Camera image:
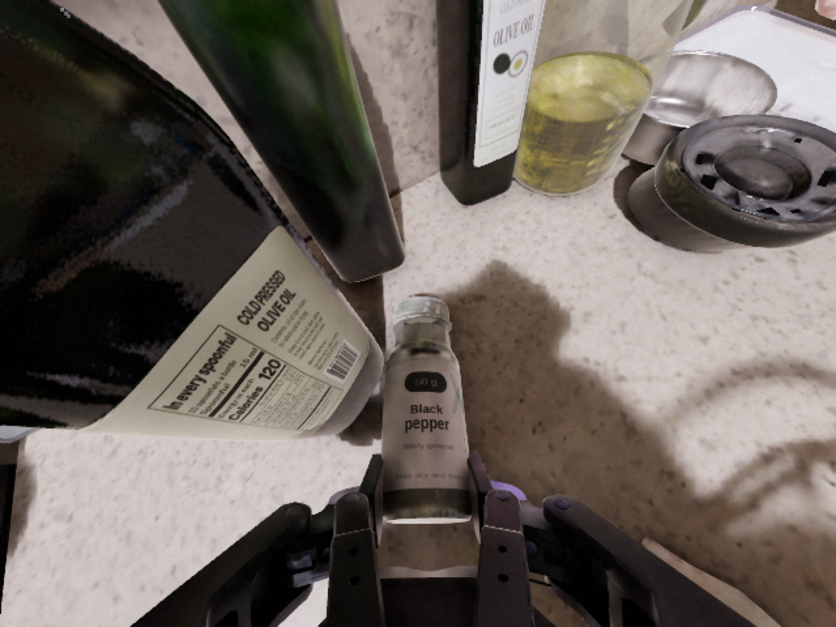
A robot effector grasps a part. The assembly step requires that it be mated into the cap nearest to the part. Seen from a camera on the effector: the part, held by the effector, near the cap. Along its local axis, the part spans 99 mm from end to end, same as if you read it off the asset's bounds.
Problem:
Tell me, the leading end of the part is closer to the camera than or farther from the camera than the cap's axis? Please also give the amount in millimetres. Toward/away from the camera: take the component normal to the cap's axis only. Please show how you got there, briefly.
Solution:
Leading end at (421, 338), cap at (420, 329)
Gap along the axis ≈ 7.9 mm
Pushed straight in, it lands at (421, 327)
Its miss has a component of 1.4 px closer to the camera
Scale that way ≈ 0.62 px/mm
Offset = 1.4 / 0.62 = 2.3 mm
Answer: 2.3 mm closer

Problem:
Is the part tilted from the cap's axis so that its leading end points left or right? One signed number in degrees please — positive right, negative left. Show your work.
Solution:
Leading end at (421, 338)
50 mm back along its center line: (423, 412)
If it were straight, that would be at (425, 416)
The difference has a component of 1.5 px left
At about 1.74 px/mm, that's 1.5 / 1.74 = 0.9 mm
Its rear end leans asin(0.9 / 50) = 1° that way, so its leading end points right
Answer: 1

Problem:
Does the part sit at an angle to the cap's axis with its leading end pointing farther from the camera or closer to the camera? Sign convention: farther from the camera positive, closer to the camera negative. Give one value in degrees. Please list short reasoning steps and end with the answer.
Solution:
If it were straight, the part would be seen about 67° from end-on
It's seen about 56° from end-on
Its rear end leans 67 - 56 = 11° closer to the camera, so its leading end points farther from the camera
Answer: 11
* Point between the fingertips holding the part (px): (426, 469)
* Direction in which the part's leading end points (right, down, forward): [-0.01, -0.77, 0.63]
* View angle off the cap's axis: 65°
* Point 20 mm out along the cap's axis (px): (421, 356)
